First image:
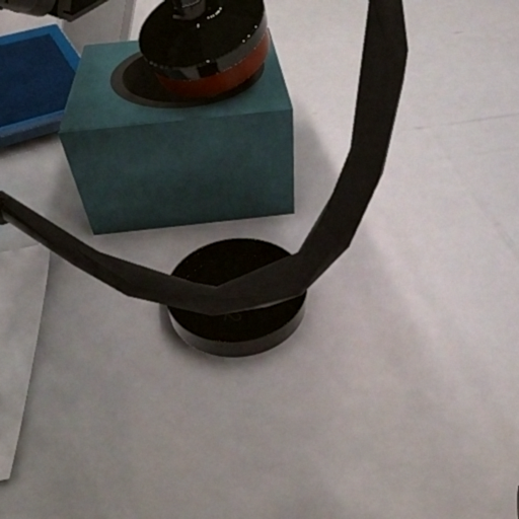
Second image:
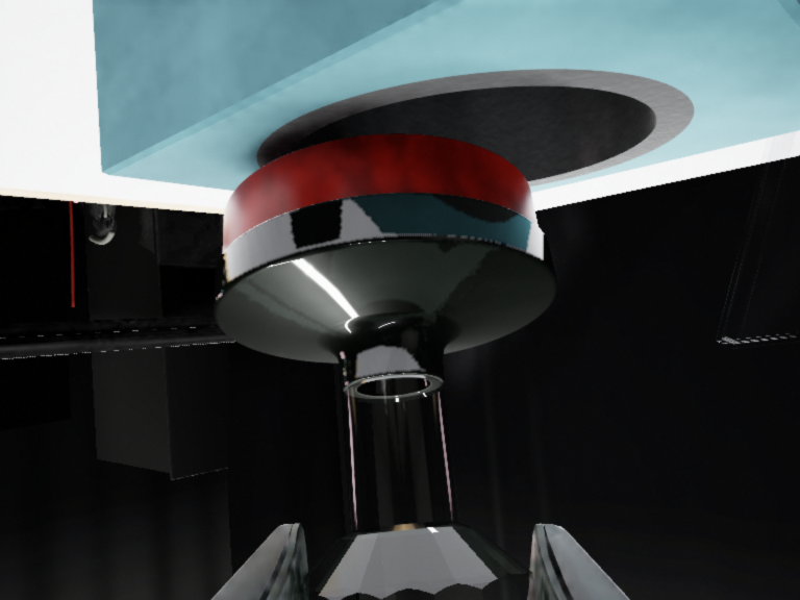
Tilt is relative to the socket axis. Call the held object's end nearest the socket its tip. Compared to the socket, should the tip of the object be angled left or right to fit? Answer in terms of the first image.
Left.
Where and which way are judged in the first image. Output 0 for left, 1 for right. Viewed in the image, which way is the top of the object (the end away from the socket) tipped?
0
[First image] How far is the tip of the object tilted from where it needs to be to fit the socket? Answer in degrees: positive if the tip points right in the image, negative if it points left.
+13°
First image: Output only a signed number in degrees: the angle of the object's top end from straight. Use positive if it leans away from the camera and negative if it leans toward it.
-13
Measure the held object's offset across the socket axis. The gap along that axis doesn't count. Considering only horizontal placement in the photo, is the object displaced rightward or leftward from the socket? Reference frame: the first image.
It's displaced rightward.
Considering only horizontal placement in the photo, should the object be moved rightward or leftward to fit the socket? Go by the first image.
It should be moved leftward.
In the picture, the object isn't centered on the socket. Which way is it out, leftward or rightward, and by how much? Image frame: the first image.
Rightward, 11.4 mm
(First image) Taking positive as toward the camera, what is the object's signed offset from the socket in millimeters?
+10.3 mm
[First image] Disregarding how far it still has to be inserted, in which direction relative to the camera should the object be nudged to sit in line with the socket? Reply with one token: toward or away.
away
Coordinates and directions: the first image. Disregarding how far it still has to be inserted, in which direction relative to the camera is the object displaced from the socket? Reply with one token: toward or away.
toward
